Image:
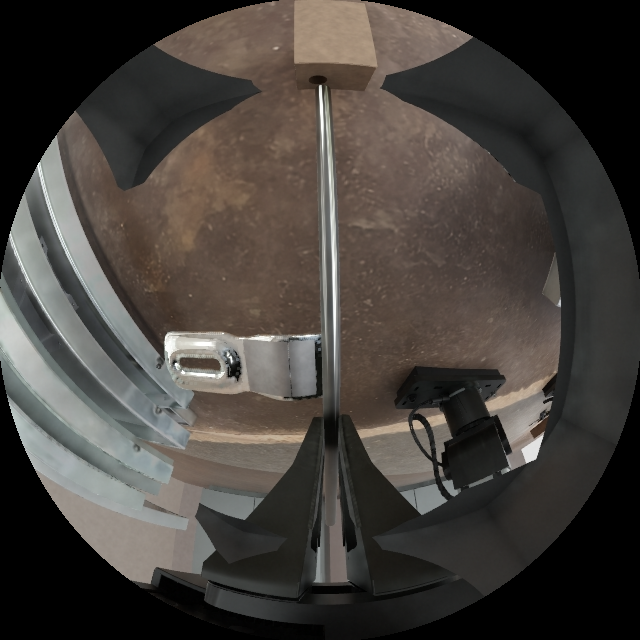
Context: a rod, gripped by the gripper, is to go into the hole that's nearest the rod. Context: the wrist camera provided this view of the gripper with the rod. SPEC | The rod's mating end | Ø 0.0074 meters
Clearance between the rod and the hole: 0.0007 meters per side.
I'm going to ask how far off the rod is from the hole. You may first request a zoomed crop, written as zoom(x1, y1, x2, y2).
zoom(270, 60, 370, 160)
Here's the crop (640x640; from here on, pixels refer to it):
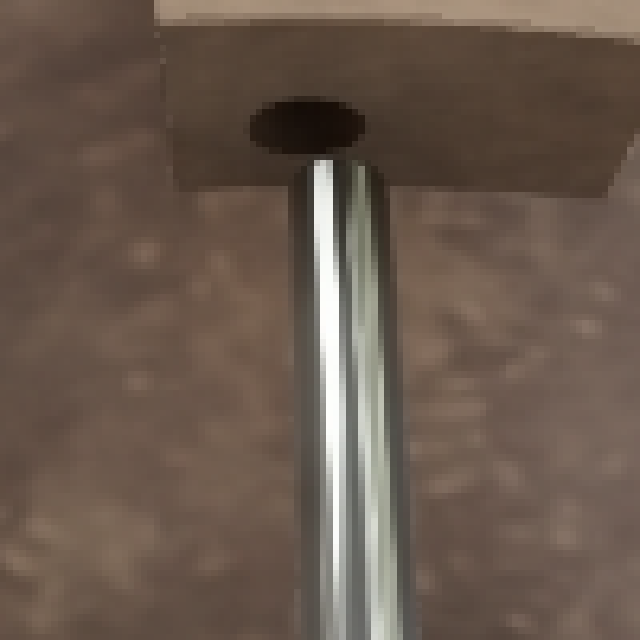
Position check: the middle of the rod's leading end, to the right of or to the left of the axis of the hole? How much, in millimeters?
2.1 mm right
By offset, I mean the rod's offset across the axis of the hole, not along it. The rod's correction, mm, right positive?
-2.1 mm
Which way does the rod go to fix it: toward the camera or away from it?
Toward the camera, 1.5 mm.
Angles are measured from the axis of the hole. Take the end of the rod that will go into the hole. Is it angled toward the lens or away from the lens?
Away from the lens
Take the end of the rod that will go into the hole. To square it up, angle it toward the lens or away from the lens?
Toward the lens
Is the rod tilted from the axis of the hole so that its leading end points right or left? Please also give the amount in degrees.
0°
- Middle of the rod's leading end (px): (337, 181)
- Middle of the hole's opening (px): (306, 127)
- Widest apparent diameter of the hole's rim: 120 px
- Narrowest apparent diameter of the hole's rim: 57 px
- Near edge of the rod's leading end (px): (336, 149)
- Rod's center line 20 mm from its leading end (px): (346, 350)
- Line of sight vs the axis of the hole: 54°
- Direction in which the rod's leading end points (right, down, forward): [-0.03, -0.98, -0.19]
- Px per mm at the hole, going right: 13.7
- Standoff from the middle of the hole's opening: 4.9 mm
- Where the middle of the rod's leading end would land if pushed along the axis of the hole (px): (334, 136)
